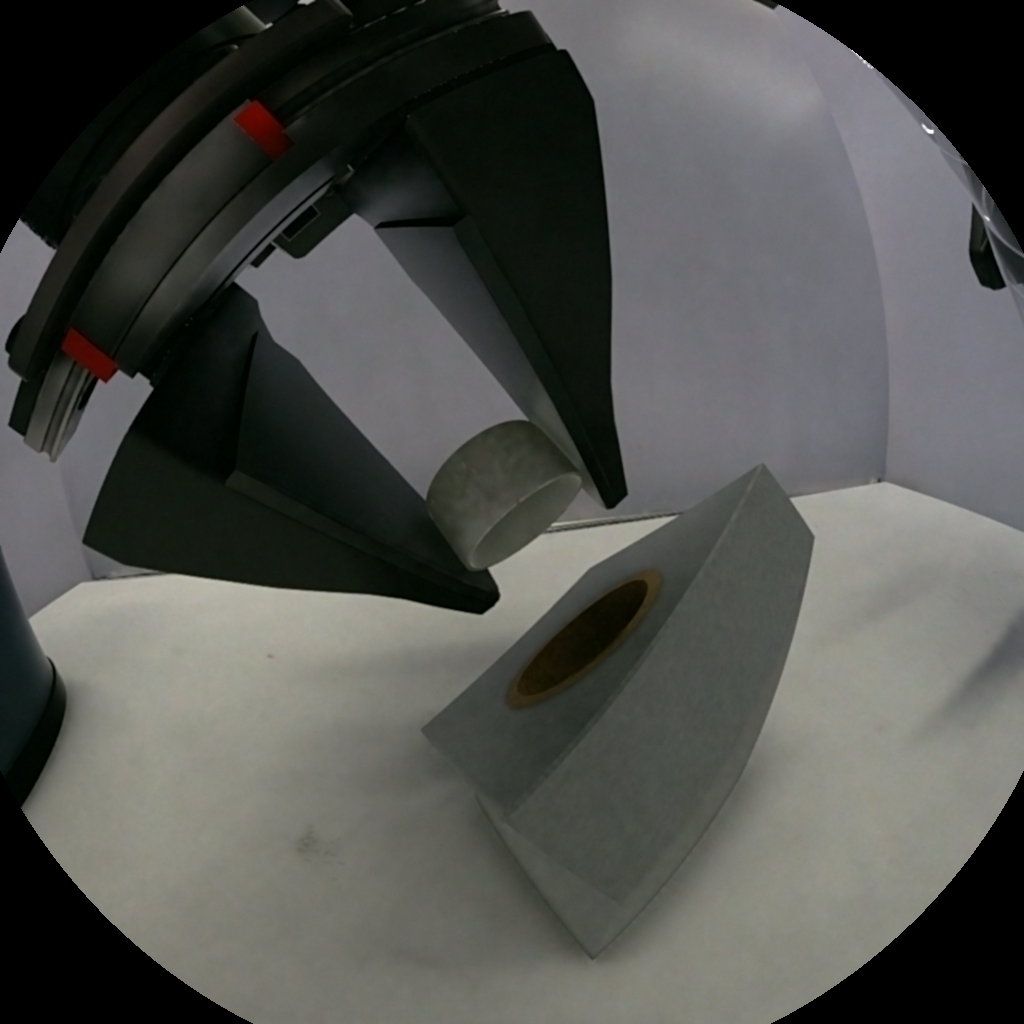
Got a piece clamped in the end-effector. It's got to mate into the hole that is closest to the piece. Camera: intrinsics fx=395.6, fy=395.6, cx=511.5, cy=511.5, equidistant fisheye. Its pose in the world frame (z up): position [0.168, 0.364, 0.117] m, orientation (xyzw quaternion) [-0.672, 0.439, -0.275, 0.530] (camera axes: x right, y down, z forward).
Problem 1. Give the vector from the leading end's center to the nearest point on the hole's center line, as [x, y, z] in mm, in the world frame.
[-5.9, 3.0, -2.7]
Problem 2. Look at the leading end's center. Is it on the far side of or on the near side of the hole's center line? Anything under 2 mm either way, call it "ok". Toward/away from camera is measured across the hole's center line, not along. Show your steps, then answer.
Leading end at (527, 524), hole at (580, 635)
Gap along the axis ≈ 23.8 mm
Pushed straight in, it lands at (603, 611)
Its miss has a component of 3.1 px to the far side
Scale that way ≈ 1.21 px/mm
Offset = 3.1 / 1.21 = 2.6 mm
Final answer: far side
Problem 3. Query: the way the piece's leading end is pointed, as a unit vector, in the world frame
[-0.20, -0.71, -0.67]
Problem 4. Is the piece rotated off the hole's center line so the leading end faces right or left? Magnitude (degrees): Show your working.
Leading end at (527, 524)
10 mm back along its center line: (498, 488)
If it were straight, that would be at (495, 487)
The difference has a component of 1.9 px right
At about 4.82 px/mm, that's 1.9 / 4.82 = 0.4 mm
Its tail end leans asin(0.4 / 10) = 2° that way, so its leading end points left
Final answer: left, 2°
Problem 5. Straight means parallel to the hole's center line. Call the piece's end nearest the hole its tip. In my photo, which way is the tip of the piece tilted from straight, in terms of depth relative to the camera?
Toward the camera
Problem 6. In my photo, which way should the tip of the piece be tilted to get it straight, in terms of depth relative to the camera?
Away from the camera
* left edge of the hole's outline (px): (516, 688)
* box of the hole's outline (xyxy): [517, 579, 647, 696]
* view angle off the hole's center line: 75°
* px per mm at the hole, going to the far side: 1.3
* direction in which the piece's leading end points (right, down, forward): [0.60, 0.74, -0.31]
